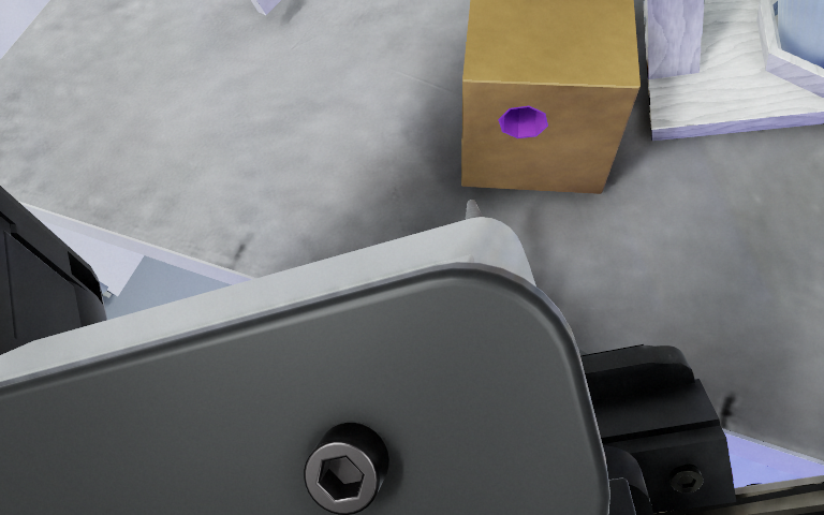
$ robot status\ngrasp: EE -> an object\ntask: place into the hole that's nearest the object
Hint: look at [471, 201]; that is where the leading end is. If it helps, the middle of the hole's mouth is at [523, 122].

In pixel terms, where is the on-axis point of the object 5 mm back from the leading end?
[473, 212]
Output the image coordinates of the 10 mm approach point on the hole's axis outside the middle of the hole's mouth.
[522, 144]
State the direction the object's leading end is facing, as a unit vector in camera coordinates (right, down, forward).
[-0.09, -0.85, 0.52]
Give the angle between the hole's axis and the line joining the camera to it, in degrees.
49 degrees
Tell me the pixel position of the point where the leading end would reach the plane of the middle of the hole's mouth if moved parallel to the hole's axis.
[475, 140]
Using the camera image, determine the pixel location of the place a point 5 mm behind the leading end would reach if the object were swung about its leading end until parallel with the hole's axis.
[470, 213]
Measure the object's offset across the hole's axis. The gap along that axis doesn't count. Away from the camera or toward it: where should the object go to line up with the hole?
Toward it
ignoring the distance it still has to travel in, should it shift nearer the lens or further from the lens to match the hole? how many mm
nearer the lens, 10.9 mm
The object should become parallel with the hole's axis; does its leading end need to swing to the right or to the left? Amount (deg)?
right, 12 degrees
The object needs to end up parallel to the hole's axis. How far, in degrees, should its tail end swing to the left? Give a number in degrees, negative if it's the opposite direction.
12
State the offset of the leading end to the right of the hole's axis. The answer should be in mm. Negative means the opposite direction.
-16.9
